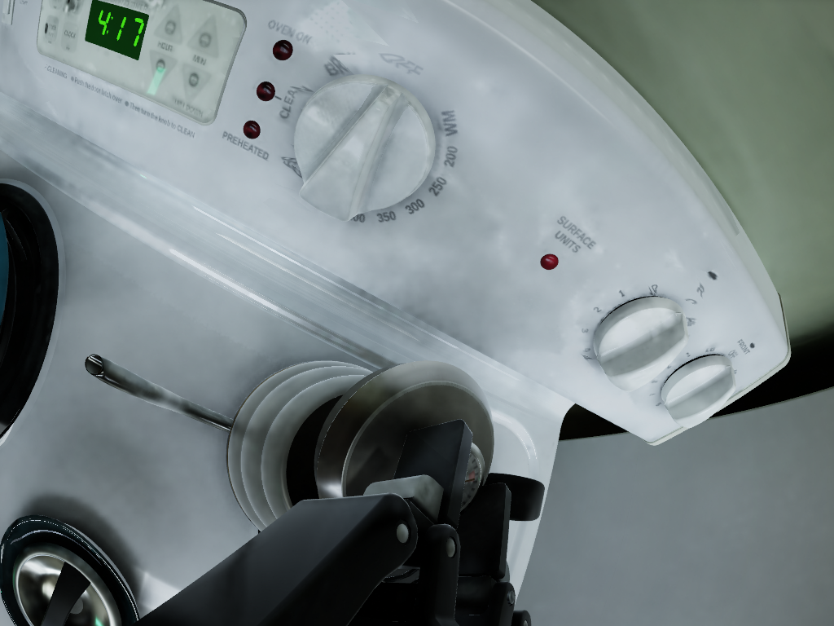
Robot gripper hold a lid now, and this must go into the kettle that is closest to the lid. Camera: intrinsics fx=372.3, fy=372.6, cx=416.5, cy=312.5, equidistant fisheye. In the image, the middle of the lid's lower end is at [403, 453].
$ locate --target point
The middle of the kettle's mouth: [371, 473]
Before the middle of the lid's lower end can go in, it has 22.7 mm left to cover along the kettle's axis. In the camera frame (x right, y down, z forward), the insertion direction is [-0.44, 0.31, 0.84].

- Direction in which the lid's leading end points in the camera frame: [-0.55, -0.05, 0.84]
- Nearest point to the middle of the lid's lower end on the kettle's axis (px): [389, 478]
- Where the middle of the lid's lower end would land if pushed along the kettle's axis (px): [384, 452]
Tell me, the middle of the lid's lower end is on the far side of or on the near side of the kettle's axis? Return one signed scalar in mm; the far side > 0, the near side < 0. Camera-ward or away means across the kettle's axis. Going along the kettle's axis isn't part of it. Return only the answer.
4.7
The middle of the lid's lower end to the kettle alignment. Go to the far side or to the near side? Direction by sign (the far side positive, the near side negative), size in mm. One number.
-4.7
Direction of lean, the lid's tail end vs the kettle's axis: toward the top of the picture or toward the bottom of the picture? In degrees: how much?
18° down
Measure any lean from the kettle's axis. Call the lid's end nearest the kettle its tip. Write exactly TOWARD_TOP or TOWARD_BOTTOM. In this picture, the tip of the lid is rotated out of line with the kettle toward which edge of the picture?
TOWARD_TOP
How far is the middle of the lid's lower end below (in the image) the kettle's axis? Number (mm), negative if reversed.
-11.1
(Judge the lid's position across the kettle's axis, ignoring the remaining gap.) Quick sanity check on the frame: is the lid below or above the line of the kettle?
Above
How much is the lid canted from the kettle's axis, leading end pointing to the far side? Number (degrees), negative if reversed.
-12
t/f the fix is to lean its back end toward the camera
true
